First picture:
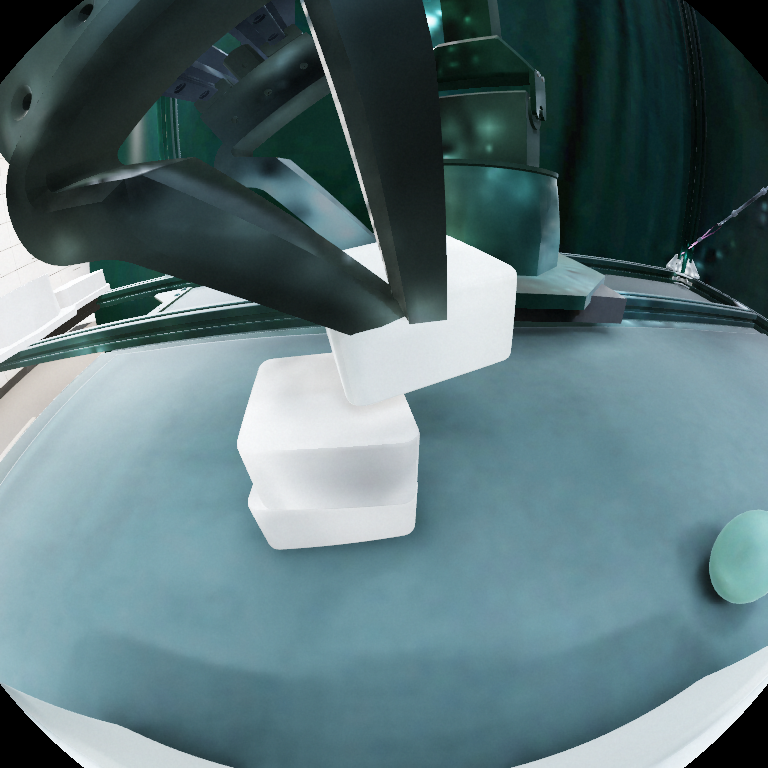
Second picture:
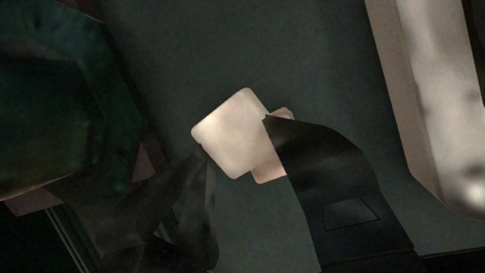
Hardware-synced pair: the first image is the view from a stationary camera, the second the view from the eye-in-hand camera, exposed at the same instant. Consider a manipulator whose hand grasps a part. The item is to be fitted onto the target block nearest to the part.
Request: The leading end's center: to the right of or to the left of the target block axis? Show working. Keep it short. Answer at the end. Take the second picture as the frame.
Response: Leading end at (242, 129), target block at (271, 151)
Gap along the axis ≈ 7.2 mm
Pushed straight on, it lands at (245, 126)
Its miss has a component of 25.8 px to the left
Scale that way ≈ 1.44 px/mm
Offset = 25.8 / 1.44 = 17.9 mm
Final answer: Left
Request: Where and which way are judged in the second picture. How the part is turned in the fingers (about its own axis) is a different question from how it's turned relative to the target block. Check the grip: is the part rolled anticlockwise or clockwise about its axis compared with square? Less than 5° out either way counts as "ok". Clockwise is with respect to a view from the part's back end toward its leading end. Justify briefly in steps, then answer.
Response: Across its leading end, its midline runs from (222, 104) to (262, 152)
Square in the fingers, that would run from (230, 100) to (254, 156)
So it's rolled about 16° anticlockwise
Final answer: Anticlockwise
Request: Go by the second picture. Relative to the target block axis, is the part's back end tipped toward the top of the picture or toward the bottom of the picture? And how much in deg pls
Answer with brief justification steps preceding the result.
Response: Leading end at (242, 129)
20 mm back along its center line: (237, 139)
If it were straight, that would be at (232, 137)
The difference has a component of 1.6 px toward the bottom of the picture
At about 1.72 px/mm, that's 1.6 / 1.72 = 0.9 mm
Its back end leans asin(0.9 / 20) = 3° that way, so its leading end points toward the top of the picture
Final answer: Down, 3°
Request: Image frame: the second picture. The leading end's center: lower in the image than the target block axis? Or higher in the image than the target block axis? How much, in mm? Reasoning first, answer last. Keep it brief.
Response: Leading end at (242, 129), target block at (271, 151)
Gap along the axis ≈ 7.2 mm
Pushed straight on, it lands at (245, 126)
Its miss has a component of 22.7 px toward the top of the picture
Scale that way ≈ 1.41 px/mm
Offset = 22.7 / 1.41 = 16.1 mm
Final answer: Higher, 16.1 mm
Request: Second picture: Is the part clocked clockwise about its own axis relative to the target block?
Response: No
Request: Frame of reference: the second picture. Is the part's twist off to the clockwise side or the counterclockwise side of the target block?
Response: counterclockwise
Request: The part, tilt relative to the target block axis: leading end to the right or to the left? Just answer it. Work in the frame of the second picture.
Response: Left
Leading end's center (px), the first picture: (407, 339)
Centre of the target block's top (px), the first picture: (323, 389)
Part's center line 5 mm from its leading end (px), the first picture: (405, 322)
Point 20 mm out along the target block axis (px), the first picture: (311, 312)
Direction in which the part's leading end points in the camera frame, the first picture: [0.12, 0.77, 0.63]
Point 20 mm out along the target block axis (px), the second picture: (266, 162)
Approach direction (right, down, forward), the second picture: [0.28, -0.26, 0.92]
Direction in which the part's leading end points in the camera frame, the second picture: [0.16, -0.31, 0.94]
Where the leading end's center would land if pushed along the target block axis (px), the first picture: (407, 363)
